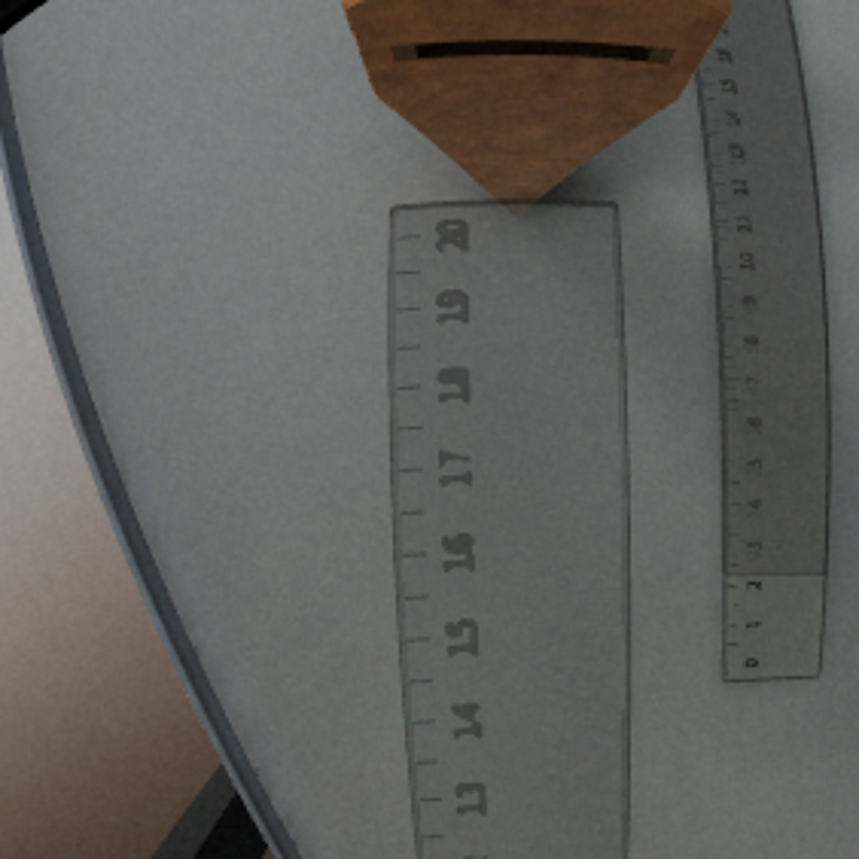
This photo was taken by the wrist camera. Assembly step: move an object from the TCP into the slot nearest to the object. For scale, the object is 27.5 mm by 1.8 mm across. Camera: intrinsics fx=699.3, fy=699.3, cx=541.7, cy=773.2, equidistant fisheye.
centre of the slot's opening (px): (533, 47)
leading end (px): (504, 202)
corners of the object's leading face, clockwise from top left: (389, 205), (618, 201), (616, 207), (391, 211)
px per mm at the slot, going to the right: 8.0
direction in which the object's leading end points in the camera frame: [-0.02, -0.95, -0.31]

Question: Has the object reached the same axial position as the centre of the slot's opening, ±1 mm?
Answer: no
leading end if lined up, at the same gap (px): (536, 200)
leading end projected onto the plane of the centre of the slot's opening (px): (502, 49)

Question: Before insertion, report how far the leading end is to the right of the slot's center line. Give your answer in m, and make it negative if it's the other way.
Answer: -0.0039

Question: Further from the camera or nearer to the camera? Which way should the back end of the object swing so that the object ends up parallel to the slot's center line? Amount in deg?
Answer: 8° further

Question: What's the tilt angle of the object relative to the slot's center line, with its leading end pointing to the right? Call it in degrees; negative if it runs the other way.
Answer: 0
